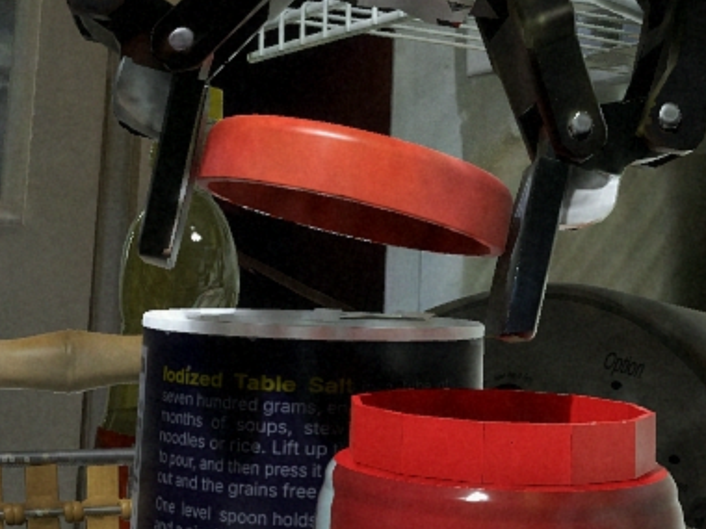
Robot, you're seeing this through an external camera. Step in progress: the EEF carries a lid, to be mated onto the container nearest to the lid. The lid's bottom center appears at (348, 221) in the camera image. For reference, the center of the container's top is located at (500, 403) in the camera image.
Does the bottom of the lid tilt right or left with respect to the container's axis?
Left
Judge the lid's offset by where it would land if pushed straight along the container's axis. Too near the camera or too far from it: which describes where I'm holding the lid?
Too far from it.
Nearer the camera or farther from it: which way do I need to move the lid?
Nearer the camera.
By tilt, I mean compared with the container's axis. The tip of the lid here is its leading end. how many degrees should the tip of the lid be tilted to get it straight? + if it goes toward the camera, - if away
-5°
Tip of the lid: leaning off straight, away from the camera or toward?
Toward
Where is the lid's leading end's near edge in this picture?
(341, 199)
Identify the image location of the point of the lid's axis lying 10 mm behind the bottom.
(359, 174)
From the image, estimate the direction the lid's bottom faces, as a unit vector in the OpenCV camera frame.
[-0.22, 0.94, -0.24]
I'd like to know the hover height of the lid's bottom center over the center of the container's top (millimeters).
34.3 mm
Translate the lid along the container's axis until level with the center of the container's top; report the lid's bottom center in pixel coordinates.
(340, 391)
